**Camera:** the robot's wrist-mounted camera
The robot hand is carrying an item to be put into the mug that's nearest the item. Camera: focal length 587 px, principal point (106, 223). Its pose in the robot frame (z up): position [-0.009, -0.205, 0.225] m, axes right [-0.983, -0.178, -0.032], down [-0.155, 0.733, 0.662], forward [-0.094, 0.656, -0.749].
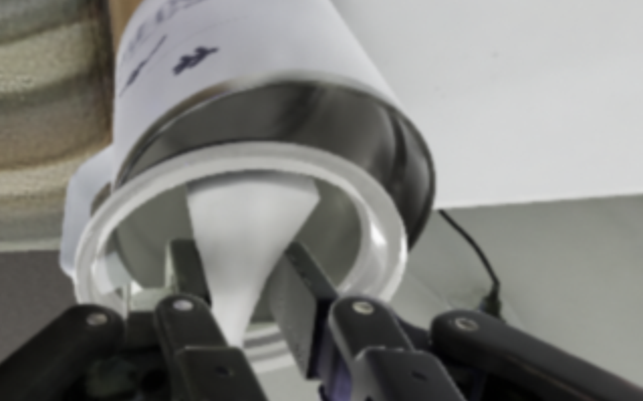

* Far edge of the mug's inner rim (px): (284, 318)
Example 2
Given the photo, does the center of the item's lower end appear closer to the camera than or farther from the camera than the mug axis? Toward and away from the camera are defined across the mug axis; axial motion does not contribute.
Farther
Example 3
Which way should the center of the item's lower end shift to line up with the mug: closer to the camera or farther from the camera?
Closer
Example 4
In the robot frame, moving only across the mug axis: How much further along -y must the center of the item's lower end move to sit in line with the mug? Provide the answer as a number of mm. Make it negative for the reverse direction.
13.0
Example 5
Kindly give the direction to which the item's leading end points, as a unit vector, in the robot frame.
[0.02, -0.02, -1.00]
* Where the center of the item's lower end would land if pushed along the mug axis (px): (229, 252)
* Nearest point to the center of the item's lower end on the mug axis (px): (268, 228)
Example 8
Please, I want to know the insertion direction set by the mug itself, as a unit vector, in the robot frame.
[0.00, 0.00, -1.00]
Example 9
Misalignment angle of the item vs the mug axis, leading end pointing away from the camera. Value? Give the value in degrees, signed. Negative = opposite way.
-1
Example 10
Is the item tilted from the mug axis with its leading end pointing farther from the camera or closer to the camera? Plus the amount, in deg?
Closer, 1°
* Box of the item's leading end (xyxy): [87, 137, 381, 343]
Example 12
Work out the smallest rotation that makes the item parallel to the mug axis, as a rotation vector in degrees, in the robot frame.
[1, 1, 0]
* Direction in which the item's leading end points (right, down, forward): [0.02, -0.68, 0.73]
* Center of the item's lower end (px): (229, 257)
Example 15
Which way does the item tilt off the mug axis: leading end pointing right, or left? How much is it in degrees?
Left, 1°
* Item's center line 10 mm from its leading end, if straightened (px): (234, 282)
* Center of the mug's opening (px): (267, 223)
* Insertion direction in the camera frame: [0.03, -0.66, 0.75]
